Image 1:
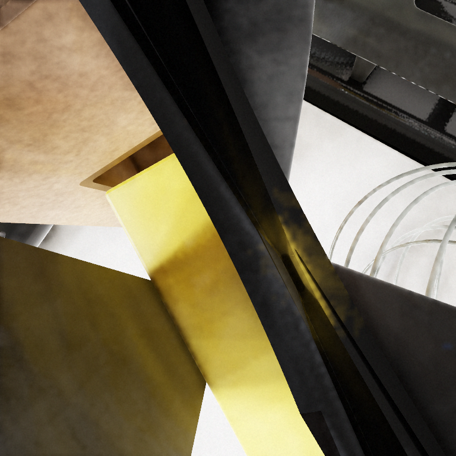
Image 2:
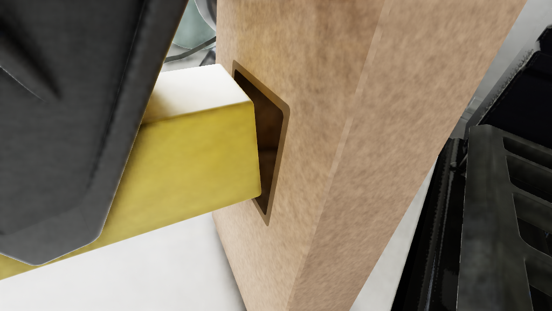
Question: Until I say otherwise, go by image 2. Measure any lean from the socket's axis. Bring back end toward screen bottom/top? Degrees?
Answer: Toward screen top, 8.0°
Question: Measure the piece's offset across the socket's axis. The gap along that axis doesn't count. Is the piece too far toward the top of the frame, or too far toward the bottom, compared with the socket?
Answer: Too far toward the top
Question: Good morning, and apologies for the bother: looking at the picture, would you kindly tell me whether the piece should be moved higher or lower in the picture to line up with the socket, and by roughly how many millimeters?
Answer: Lower, by 3.5 mm
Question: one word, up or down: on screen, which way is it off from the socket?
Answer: up
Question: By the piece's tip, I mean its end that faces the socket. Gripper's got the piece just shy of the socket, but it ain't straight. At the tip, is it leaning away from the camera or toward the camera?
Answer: Toward
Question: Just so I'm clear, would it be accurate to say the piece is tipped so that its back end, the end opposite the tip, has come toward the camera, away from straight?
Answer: No
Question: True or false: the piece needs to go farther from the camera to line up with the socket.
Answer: True
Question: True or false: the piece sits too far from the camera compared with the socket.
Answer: False
